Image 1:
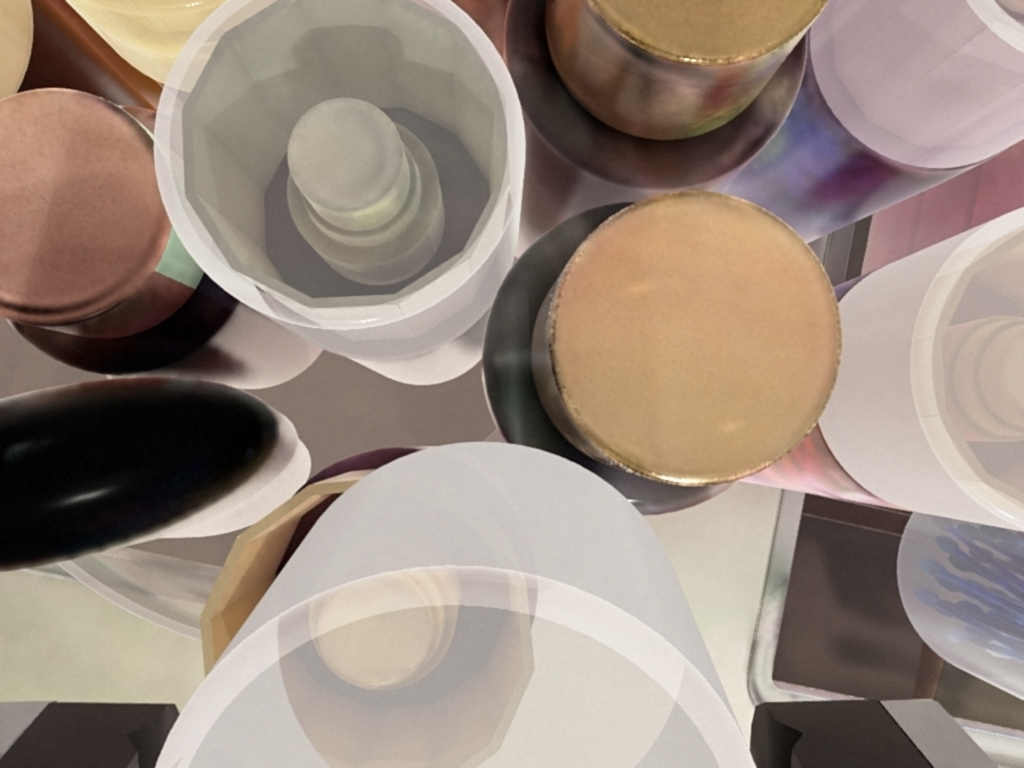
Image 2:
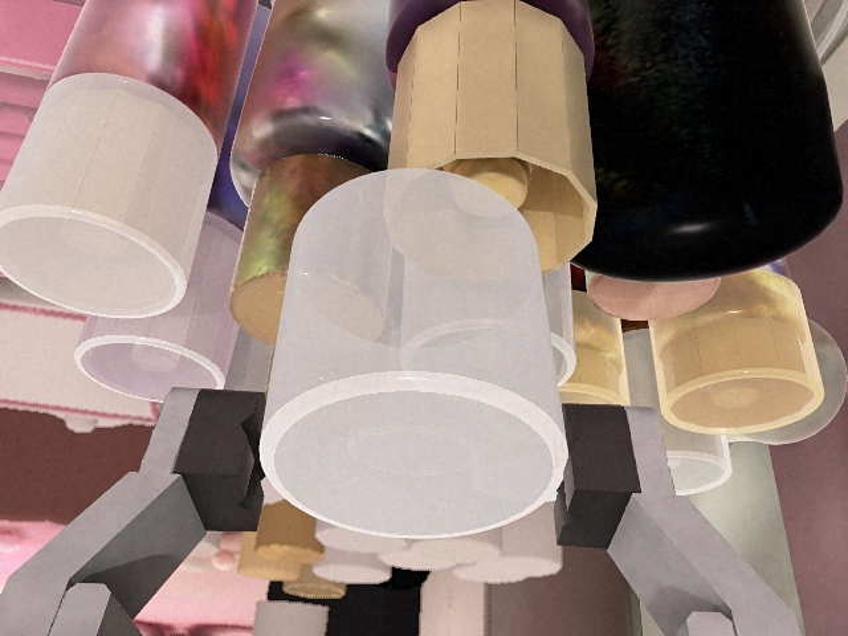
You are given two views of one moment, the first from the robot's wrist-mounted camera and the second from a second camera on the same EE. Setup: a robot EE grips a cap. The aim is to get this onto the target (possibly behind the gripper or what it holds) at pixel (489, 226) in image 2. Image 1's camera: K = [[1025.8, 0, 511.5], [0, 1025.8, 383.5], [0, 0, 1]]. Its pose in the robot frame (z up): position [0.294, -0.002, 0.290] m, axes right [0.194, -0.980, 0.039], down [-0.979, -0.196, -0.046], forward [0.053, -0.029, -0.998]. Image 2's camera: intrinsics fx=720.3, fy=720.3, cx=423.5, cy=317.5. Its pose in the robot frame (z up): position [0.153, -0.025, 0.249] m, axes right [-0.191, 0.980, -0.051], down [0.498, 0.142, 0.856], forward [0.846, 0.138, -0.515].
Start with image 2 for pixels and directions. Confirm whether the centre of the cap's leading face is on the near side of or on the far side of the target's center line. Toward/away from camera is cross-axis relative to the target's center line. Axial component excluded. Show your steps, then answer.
Image 2: leading end at (414, 268), target at (489, 226)
Image 1: leading end at (482, 641), target at (368, 643)
Let g be the gap along the axis, d the offset away from image 2's camera, and s the offset to the right in image 2
s ≈ -14.6 mm
In image 2 it looks 8.3 mm out along the axis: 0.78 g + 0.62 d + 0.04 s = 8.3
In image 1 it looks -5.9 mm out along the axis: 0.22 g - 0.87 d + 0.43 s = -5.9
Solving: g = 9.8 mm, d = 2.0 mm
So: far side
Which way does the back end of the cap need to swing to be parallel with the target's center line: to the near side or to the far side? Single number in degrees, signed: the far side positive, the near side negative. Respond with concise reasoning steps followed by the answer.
Leading end at (414, 268)
30 mm back along its center line: (411, 390)
If it were straight, that would be at (405, 407)
The difference has a component of 13.8 px to the near side
At about 2.41 px/mm, that's 13.8 / 2.41 = 5.7 mm
Its back end leans asin(5.7 / 30) = 11° that way, so its leading end points to the far side
So: 11
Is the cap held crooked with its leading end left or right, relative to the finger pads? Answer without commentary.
left
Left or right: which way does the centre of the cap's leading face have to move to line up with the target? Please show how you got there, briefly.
Leading end at (414, 268), target at (489, 226)
Gap along the axis ≈ 9.7 mm
Pushed straight on, it lands at (417, 230)
Its miss has a component of 71.3 px left
Scale that way ≈ 4.89 px/mm
Offset = 71.3 / 4.89 = 14.6 mm
So: right
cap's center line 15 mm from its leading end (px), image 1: (477, 697)
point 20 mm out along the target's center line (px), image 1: (349, 681)
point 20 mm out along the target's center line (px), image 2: (488, 310)
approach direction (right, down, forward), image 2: [0.05, -0.86, 0.51]
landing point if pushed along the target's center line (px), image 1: (481, 626)
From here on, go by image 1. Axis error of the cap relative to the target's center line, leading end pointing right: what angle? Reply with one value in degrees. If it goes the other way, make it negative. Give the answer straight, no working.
2
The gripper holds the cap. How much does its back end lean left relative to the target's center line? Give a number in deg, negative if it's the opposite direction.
2
